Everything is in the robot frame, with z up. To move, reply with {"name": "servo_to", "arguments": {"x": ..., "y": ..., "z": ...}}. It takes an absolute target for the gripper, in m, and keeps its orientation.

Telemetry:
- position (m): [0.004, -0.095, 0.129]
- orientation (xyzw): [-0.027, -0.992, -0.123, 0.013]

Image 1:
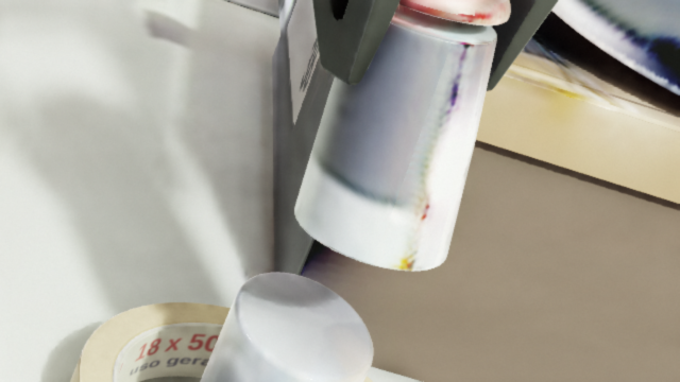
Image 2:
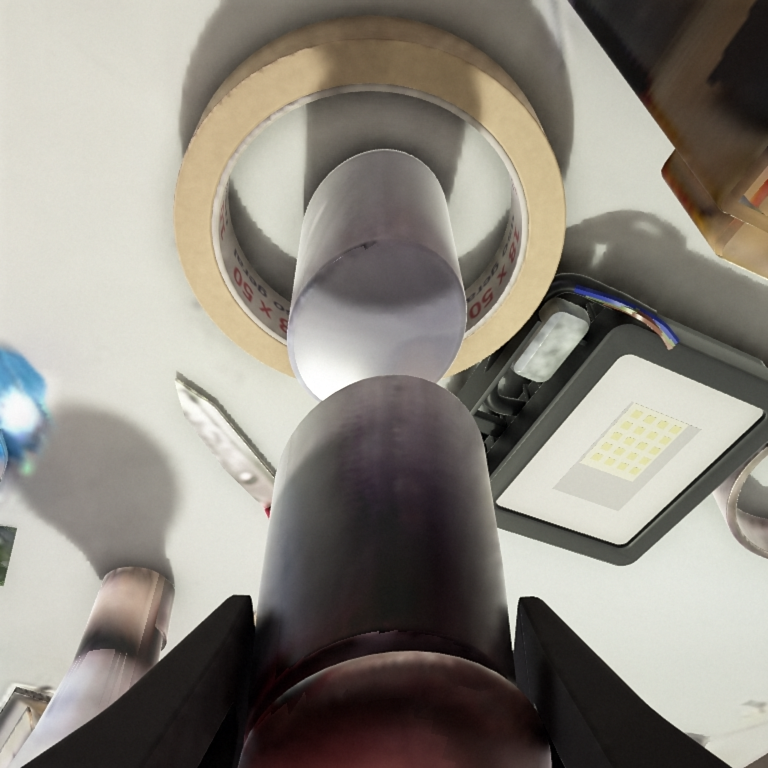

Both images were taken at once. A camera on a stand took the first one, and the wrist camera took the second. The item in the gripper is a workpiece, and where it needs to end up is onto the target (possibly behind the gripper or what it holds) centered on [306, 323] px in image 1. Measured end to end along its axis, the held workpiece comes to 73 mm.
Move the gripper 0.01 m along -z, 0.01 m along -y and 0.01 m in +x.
{"name": "servo_to", "arguments": {"x": 0.014, "y": -0.105, "z": 0.119}}
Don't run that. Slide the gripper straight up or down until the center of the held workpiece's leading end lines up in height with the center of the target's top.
{"name": "servo_to", "arguments": {"x": 0.004, "y": -0.095, "z": 0.092}}
